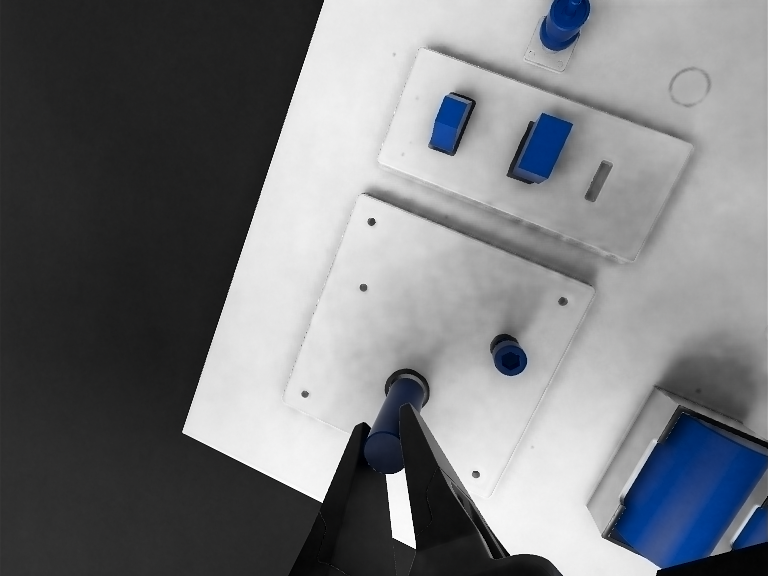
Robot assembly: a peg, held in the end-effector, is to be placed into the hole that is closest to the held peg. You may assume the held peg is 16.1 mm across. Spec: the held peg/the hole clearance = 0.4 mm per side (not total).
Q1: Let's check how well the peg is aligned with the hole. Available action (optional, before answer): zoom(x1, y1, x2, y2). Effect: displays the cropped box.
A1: zoom(350, 350, 460, 460)
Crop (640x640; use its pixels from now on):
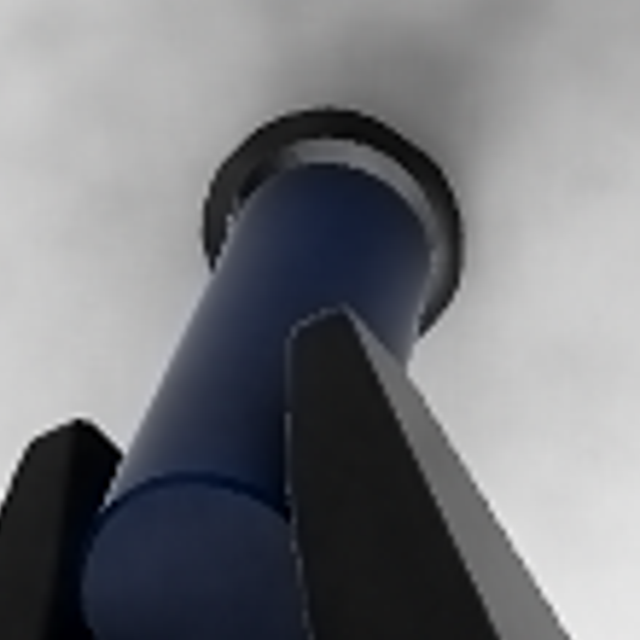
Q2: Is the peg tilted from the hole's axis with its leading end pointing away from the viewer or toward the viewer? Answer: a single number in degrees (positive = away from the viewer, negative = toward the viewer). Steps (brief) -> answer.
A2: Leading end at (331, 255)
30 mm back along its center line: (264, 441)
If it were straight, that would be at (284, 431)
The difference has a component of 16.3 px away from the viewer
At about 13.83 px/mm, that's 16.3 / 13.83 = 1.2 mm
Its back end leans asin(1.2 / 30) = 2° that way, so its leading end points toward the viewer
So: -2
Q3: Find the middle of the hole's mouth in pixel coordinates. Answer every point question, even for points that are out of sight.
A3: (332, 239)
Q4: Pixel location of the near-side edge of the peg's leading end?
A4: (356, 164)
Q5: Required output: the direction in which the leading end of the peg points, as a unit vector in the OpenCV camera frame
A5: [0.21, -0.16, 0.97]
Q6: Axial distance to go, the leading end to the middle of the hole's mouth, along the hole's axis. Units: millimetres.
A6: 2.5 mm
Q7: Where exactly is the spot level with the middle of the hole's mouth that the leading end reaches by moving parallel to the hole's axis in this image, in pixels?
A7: (335, 243)
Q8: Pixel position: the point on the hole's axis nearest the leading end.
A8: (328, 252)
